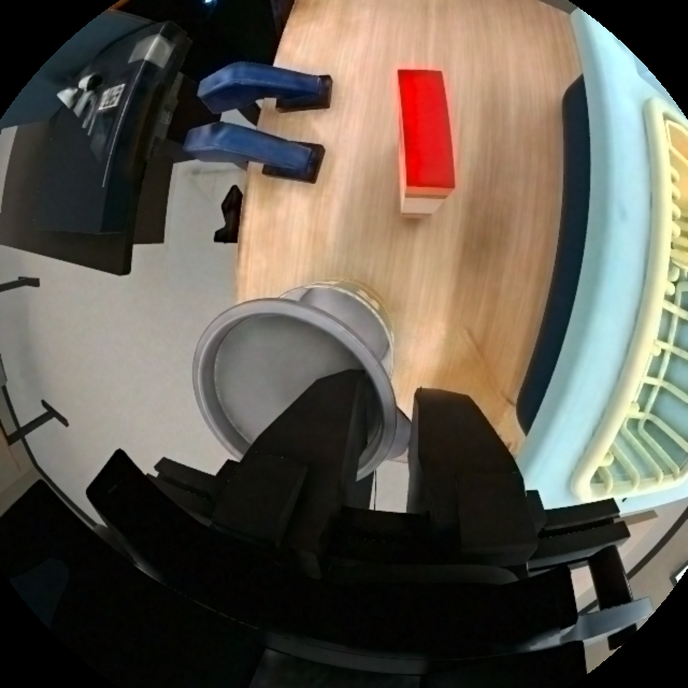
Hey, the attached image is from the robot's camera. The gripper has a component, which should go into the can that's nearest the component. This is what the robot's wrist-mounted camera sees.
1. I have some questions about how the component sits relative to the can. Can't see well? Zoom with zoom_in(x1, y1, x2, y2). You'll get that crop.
zoom_in(160, 210, 440, 490)
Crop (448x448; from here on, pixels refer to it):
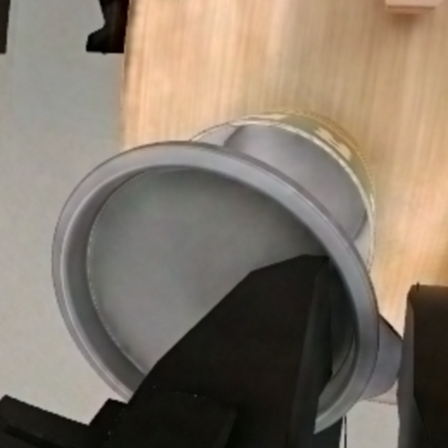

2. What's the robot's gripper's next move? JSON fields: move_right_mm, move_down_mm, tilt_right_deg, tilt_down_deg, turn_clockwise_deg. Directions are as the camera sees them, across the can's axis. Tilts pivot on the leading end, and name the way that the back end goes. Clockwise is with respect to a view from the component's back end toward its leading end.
{"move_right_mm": -0.2, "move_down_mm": 0.1, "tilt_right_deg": 2, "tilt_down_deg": -3, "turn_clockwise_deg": 0}
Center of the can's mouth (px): x=255, y=238
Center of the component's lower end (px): x=210, y=301
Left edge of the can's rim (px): x=152, y=231
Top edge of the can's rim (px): x=252, y=123
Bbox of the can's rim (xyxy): [152, 124, 369, 335]
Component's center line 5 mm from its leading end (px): x=201, y=314
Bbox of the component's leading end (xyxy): [90, 157, 358, 407]
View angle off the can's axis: 25.1°
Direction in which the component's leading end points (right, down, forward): [0.21, -0.35, 0.91]
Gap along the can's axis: 37 mm
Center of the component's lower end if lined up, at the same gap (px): x=209, y=301
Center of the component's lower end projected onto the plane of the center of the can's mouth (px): x=256, y=238
